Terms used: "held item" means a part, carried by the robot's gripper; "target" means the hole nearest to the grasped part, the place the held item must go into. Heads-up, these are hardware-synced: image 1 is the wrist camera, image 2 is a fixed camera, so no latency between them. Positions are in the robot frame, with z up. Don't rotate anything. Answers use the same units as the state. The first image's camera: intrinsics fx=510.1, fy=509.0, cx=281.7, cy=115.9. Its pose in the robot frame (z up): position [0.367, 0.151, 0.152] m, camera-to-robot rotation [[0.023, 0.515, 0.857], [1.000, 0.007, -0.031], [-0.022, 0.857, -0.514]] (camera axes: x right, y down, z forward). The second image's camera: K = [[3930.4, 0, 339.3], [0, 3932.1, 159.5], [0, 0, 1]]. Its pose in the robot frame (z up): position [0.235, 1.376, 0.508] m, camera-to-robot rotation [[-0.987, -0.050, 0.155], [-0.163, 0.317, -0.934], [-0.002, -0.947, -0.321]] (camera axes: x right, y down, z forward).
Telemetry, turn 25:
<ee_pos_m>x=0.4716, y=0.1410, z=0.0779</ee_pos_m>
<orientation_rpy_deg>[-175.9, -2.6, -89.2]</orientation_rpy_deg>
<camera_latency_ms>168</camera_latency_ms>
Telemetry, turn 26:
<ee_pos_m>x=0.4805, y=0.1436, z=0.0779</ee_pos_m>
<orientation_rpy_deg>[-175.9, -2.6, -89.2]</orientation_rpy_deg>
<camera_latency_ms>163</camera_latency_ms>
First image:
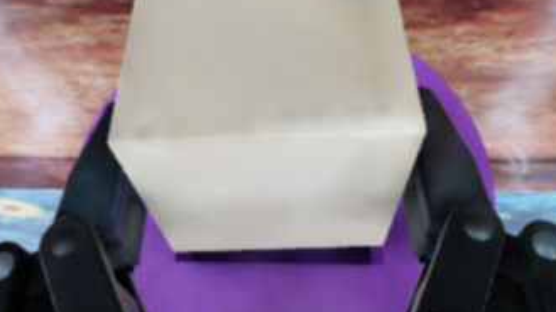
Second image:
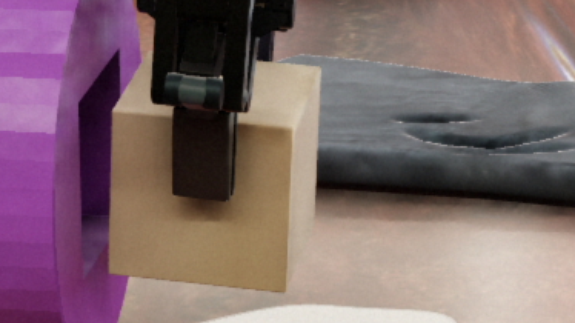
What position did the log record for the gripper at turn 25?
x=0.4716, y=0.1410, z=0.0779

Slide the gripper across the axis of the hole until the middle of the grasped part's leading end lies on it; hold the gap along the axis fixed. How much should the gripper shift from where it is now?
x=0.0000, y=0.0012, z=-0.0007
